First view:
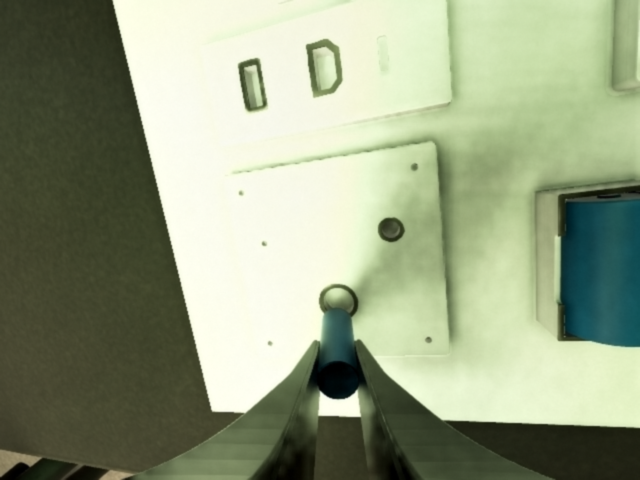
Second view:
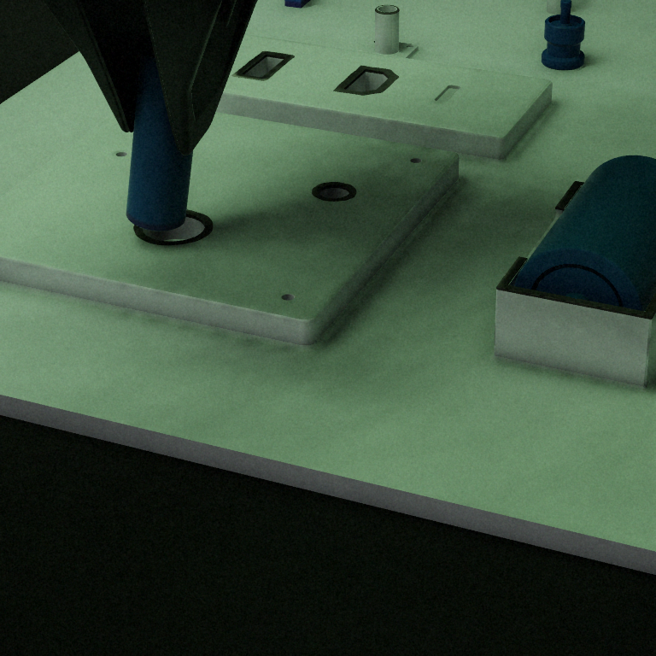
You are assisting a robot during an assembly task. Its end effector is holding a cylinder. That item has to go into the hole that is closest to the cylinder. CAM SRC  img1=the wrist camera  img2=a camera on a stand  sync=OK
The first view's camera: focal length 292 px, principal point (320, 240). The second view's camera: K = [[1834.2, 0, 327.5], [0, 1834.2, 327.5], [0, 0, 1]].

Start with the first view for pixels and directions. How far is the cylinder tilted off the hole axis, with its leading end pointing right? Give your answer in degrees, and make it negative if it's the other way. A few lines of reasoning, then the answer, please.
Leading end at (336, 321)
30 mm back along its center line: (337, 352)
If it were straight, that would be at (326, 353)
The difference has a component of 9.7 px right
At about 2.33 px/mm, that's 9.7 / 2.33 = 4.2 mm
Its back end leans asin(4.2 / 30) = 8° that way, so its leading end points left
So: -8
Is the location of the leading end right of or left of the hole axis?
right
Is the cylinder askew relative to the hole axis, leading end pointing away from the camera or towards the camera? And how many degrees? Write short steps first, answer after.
Leading end at (336, 321)
30 mm back along its center line: (337, 352)
If it were straight, that would be at (326, 353)
The difference has a component of 4.5 px towards the camera
At about 2.0 px/mm, that's 4.5 / 2.0 = 2.2 mm
Its back end leans asin(2.2 / 30) = 4° that way, so its leading end points away from the camera
So: away, 4°
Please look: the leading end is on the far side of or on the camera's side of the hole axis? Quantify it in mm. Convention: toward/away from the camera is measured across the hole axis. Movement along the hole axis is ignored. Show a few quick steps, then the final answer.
The first view: leading end at (336, 321), hole at (338, 302)
The second view: leading end at (155, 217), hole at (173, 227)
Let g be the gap along the axis, d the offset away from the first view's camera, and s the offset to the right in the first view
s ≈ 2.3 mm
In the first view it looks 9.5 mm out along the axis: 0.43 g + 0.9 d - 0.01 s = 9.5
In the second view it looks 2.9 mm out along the axis: 0.89 g - 0.27 d - 0.36 s = 2.9
Solving: g = 6.5 mm, d = 7.5 mm
So: far side, 7.5 mm
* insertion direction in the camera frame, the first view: [0.20, -0.21, 0.96]
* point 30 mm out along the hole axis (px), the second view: (167, 126)
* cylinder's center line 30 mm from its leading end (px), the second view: (165, 117)
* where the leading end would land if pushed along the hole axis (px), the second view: (157, 238)
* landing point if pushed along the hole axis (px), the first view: (338, 315)
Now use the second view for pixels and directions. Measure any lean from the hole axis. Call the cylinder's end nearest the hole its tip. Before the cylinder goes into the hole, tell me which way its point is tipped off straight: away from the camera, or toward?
Away
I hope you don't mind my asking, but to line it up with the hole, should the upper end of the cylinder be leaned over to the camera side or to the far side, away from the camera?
Far side
